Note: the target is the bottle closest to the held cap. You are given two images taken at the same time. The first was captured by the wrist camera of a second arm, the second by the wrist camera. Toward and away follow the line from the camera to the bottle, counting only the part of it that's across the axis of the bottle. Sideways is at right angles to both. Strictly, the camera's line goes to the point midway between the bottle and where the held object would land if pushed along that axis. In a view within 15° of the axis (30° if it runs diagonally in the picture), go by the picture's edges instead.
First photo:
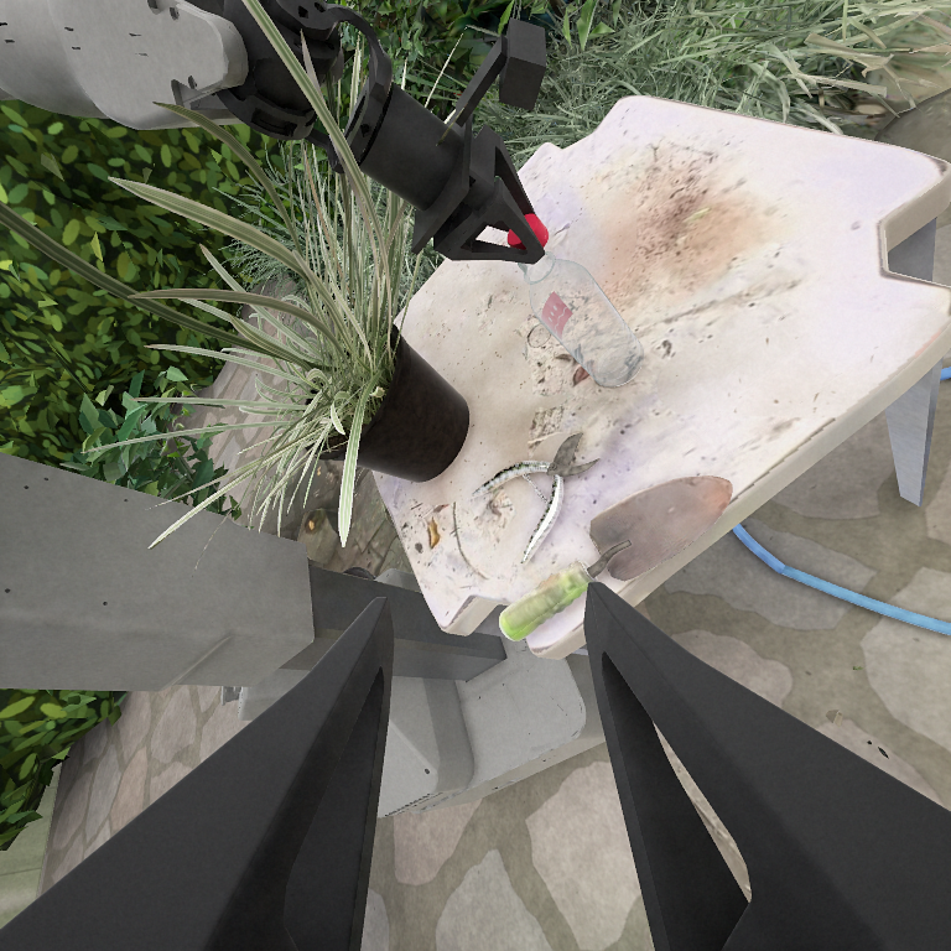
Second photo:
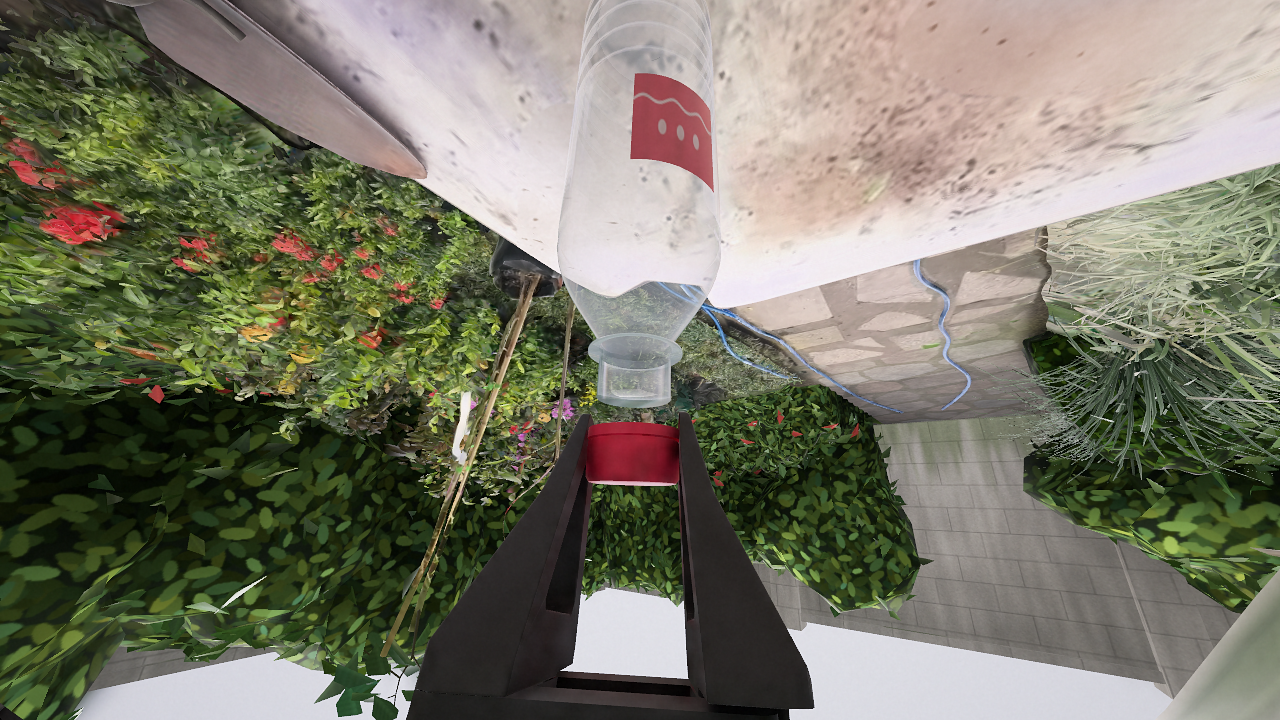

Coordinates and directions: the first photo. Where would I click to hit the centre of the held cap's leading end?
(532, 243)

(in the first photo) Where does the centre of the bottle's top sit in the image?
(529, 255)

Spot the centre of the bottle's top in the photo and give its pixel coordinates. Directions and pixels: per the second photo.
(633, 399)

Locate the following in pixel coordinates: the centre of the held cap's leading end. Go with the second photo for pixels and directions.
(633, 430)

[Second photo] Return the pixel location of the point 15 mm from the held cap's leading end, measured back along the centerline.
(632, 474)

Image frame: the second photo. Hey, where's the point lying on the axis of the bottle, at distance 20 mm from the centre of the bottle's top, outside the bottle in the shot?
(631, 459)

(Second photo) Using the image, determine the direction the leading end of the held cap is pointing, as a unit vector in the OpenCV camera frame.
[0.03, -0.94, 0.33]

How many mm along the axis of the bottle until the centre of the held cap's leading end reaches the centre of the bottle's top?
9 mm

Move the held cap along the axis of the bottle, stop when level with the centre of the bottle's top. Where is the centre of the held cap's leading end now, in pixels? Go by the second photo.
(634, 405)

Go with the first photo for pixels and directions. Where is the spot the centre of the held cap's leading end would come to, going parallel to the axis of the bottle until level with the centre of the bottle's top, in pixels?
(538, 250)

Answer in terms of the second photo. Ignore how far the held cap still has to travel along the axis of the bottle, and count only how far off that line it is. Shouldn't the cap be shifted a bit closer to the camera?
Yes

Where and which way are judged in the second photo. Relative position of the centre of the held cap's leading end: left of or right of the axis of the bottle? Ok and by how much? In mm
Right, 1 mm

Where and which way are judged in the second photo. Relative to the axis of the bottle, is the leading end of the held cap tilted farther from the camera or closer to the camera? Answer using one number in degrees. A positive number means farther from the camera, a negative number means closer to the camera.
-1
